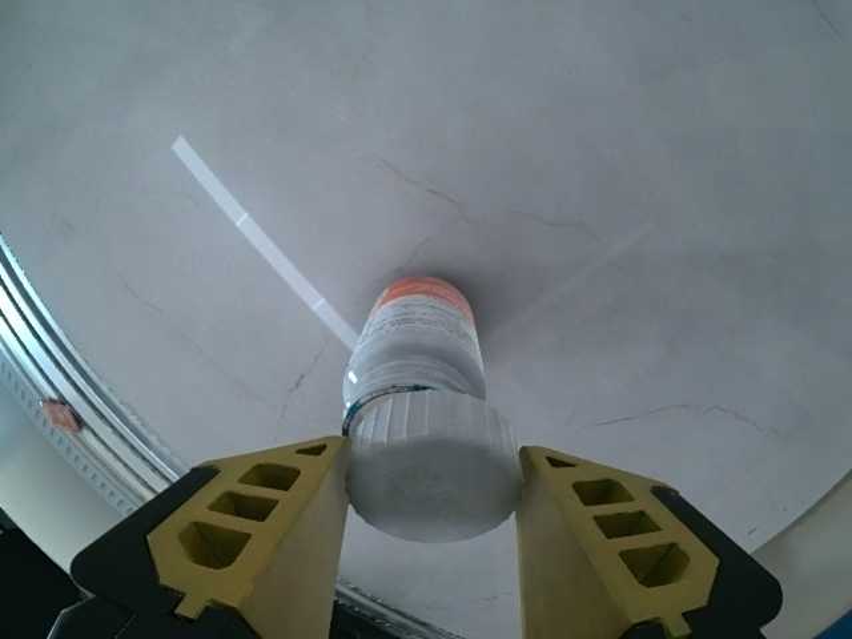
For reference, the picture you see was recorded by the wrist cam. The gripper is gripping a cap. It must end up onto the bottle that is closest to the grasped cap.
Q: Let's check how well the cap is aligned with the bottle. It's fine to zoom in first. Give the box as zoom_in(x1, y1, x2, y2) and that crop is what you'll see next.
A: zoom_in(300, 280, 620, 600)
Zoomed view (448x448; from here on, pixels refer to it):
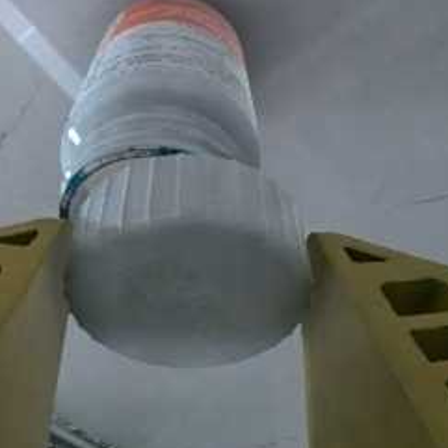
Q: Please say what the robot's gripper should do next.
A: Tilt the cap's tail end 2 degrees towards the camera, pivoting on its leading end. Shift the cap 6.6 mm left and 2.2 mm towards the camera. Then push it straight on.
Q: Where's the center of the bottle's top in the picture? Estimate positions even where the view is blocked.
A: (153, 228)
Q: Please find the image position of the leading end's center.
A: (188, 243)
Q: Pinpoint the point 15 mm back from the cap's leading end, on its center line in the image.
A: (187, 306)
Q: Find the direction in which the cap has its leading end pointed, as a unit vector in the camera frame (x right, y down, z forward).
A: [0.03, -0.43, 0.90]
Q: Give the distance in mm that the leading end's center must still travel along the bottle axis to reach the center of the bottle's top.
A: 1.0 mm
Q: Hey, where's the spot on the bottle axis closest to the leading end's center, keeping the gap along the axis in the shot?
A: (153, 232)
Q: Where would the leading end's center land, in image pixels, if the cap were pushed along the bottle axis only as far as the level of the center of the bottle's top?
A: (188, 239)
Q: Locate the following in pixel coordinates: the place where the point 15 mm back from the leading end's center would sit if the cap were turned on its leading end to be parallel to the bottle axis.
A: (187, 304)
